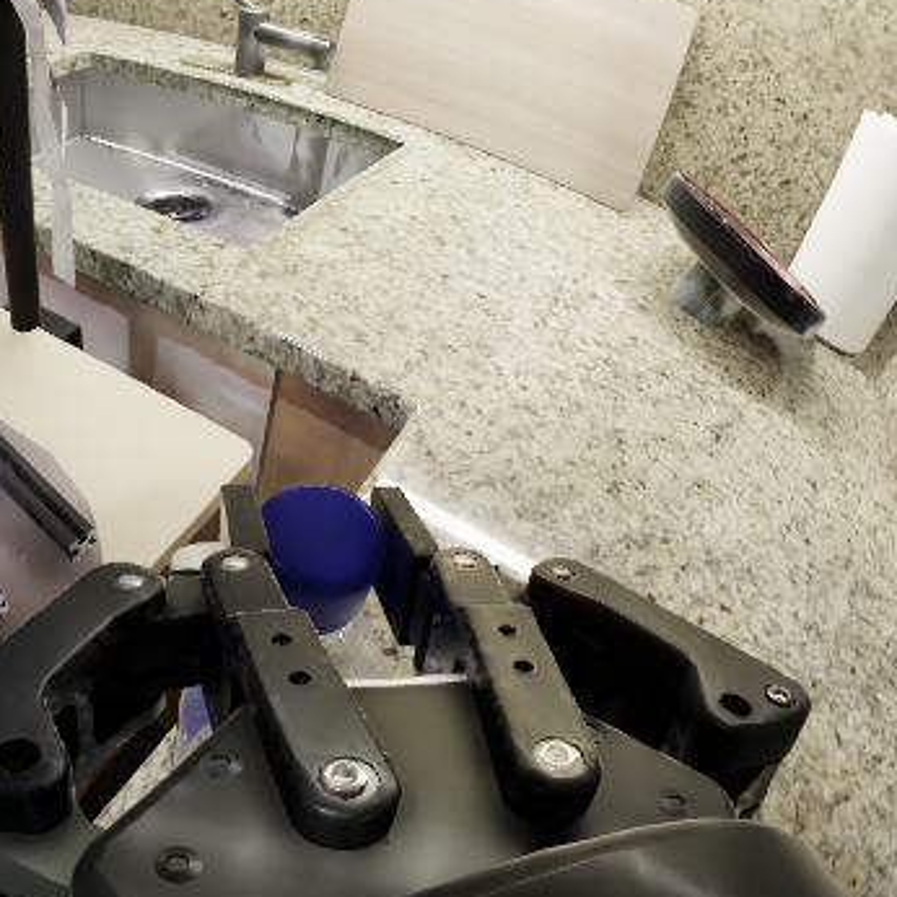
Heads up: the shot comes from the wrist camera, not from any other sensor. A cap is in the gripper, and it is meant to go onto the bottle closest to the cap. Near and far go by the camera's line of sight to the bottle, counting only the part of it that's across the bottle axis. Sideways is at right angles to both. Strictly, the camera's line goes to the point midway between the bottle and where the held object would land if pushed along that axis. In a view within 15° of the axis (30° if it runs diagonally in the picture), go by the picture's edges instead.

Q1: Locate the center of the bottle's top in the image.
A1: (326, 617)
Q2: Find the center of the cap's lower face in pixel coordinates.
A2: (306, 581)
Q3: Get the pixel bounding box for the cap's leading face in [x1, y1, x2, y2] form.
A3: [245, 530, 366, 636]
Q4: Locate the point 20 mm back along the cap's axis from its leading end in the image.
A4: (320, 535)
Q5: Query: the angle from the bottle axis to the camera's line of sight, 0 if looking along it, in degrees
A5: 32 degrees
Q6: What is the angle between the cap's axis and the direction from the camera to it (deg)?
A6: 32 degrees
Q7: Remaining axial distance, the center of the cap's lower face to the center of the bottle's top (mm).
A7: 16.7 mm
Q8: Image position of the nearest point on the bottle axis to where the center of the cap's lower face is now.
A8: (340, 583)
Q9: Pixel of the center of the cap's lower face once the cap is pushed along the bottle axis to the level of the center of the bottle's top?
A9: (295, 615)
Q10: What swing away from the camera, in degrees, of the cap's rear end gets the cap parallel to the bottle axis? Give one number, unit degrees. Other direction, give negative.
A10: 2
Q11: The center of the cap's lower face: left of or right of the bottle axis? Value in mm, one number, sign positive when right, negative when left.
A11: -7.9
